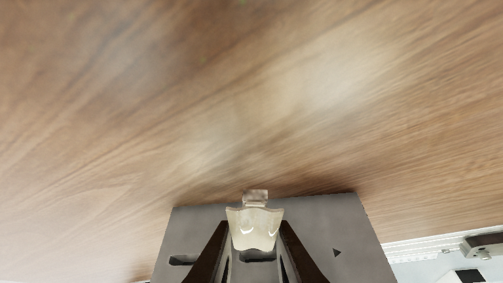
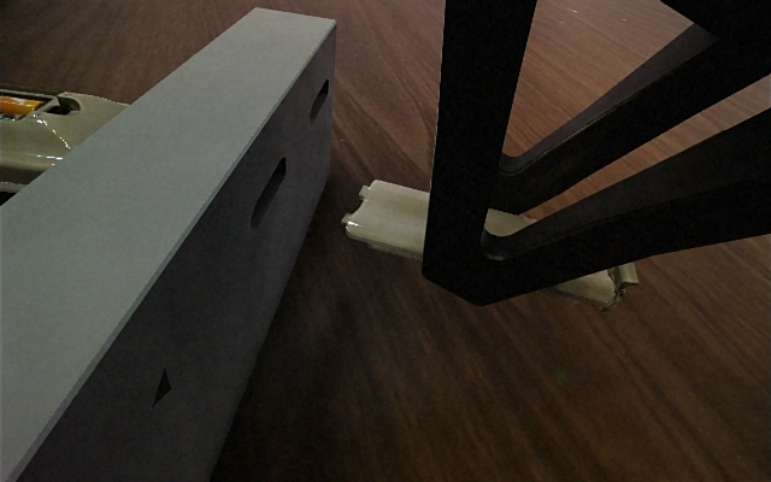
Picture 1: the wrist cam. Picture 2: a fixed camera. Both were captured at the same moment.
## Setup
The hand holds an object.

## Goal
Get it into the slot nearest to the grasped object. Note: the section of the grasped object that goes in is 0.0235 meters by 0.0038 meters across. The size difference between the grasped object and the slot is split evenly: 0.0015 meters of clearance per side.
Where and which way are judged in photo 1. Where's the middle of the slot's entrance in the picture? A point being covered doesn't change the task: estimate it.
[258, 256]

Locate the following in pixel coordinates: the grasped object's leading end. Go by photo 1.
[253, 248]

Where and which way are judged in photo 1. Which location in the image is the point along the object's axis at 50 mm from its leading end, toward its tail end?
[254, 213]

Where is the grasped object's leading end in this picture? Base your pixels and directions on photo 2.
[352, 204]

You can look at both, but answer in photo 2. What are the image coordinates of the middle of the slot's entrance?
[270, 191]

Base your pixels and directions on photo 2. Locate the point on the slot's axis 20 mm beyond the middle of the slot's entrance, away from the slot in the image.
[356, 205]

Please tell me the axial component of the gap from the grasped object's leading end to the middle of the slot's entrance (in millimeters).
19.1 mm

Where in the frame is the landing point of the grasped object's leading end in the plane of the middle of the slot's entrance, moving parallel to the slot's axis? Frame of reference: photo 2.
[270, 191]

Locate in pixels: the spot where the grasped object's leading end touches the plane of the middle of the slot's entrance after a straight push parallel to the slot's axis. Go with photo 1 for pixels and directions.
[257, 256]

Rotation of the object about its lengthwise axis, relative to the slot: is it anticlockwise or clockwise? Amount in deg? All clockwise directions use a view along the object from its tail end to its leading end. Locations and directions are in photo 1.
Clockwise, 2 degrees

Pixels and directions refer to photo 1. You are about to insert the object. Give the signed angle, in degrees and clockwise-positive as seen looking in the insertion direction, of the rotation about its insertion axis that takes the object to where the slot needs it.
-2°

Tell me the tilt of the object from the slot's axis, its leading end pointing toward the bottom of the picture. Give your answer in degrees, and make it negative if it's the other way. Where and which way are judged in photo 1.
0

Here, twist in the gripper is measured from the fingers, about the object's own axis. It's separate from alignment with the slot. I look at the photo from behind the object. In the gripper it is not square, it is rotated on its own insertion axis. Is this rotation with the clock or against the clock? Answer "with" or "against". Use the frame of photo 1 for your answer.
with

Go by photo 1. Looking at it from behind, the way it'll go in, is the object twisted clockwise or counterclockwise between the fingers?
clockwise

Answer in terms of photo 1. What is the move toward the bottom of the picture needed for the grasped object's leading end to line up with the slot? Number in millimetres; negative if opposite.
0.0

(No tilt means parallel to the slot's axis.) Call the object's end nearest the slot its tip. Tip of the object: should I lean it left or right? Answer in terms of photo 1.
Right.

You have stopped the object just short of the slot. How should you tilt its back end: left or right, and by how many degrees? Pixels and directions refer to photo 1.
Left, 9°
